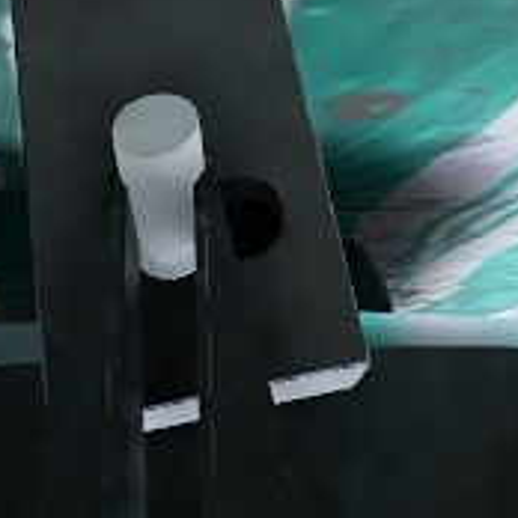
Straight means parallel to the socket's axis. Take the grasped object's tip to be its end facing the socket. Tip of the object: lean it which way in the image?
Left

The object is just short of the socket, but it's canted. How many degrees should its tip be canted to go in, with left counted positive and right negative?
+4°

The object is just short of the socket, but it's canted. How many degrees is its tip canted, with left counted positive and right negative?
-4°

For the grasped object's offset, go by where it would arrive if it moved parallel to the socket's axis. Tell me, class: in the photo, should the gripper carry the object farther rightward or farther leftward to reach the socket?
It should carry it farther rightward.

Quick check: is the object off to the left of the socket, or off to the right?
It's off to the left.

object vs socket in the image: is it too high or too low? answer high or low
low

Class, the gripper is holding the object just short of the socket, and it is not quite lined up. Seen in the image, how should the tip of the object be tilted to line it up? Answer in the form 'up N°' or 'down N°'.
up 24°

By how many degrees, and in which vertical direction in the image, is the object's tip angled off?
24° down

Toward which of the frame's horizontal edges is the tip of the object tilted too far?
Toward the bottom edge
